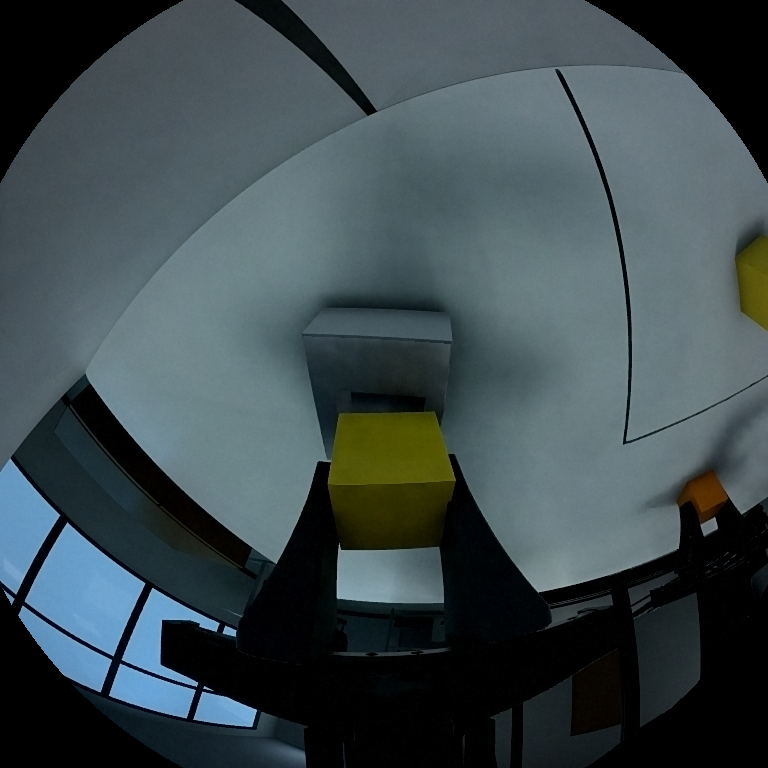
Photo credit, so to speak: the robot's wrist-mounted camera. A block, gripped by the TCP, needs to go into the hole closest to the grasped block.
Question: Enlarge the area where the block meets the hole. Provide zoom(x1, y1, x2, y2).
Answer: zoom(240, 320, 490, 570)
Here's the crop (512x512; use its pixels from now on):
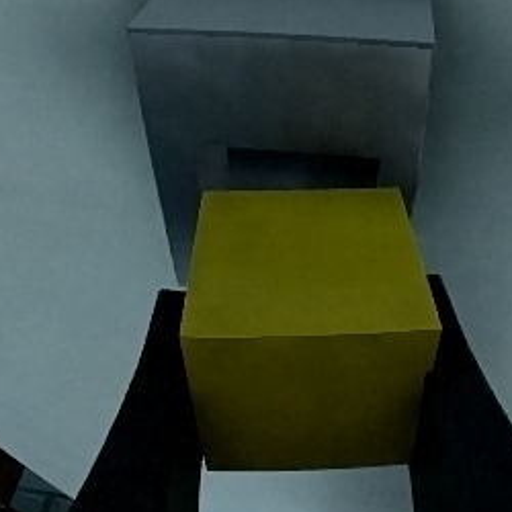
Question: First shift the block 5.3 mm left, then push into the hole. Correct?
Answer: Not yet. Swing the block's back end 9° left and 10° away from the camera, pivoting on its leading end. Then make that move, and guide it straight in.
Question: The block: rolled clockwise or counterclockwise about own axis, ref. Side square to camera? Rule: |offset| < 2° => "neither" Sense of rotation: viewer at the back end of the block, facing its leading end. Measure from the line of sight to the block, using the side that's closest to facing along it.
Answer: Clockwise
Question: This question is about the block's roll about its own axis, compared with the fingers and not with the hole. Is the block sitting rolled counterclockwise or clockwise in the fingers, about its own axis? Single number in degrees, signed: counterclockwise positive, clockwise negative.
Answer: 1
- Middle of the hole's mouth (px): (286, 220)
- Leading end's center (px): (301, 265)
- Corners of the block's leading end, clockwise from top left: (202, 190), (399, 186), (383, 325), (218, 329)
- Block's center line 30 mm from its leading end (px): (307, 370)
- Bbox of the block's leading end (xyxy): [202, 186, 399, 329]
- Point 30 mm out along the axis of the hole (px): (262, 322)
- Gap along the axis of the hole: 13.1 mm
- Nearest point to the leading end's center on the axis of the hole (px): (277, 261)
